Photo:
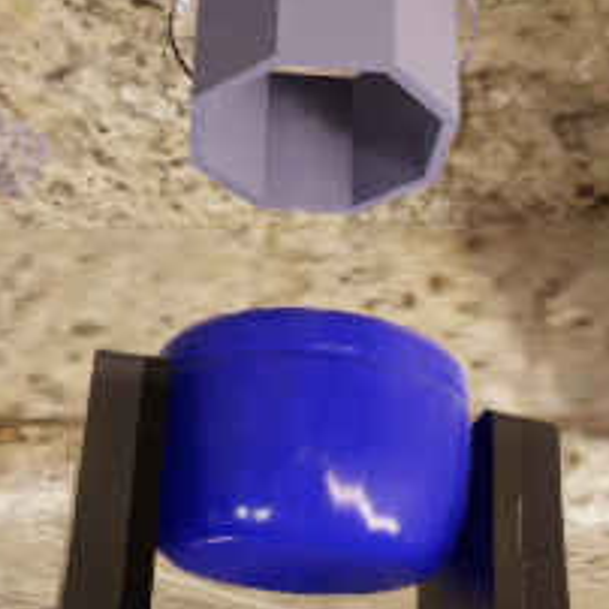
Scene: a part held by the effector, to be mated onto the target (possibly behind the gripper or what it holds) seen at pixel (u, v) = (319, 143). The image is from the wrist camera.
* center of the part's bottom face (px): (310, 367)
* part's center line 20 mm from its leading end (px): (297, 564)
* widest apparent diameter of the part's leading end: 311 px
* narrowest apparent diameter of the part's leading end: 115 px
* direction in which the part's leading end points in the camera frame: [0.08, -0.93, 0.36]
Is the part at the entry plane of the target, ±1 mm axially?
no
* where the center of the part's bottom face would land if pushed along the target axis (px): (313, 226)
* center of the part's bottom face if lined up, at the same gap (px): (315, 296)
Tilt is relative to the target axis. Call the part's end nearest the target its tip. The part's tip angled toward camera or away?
toward
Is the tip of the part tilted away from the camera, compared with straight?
No
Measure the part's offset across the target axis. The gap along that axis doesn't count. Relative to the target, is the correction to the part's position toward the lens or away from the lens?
Toward the lens
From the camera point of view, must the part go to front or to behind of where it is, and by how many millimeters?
To front, 15 mm
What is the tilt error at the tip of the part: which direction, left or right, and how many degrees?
Right, 2°
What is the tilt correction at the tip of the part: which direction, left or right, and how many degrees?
Left, 2°
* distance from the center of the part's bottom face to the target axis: 15 mm
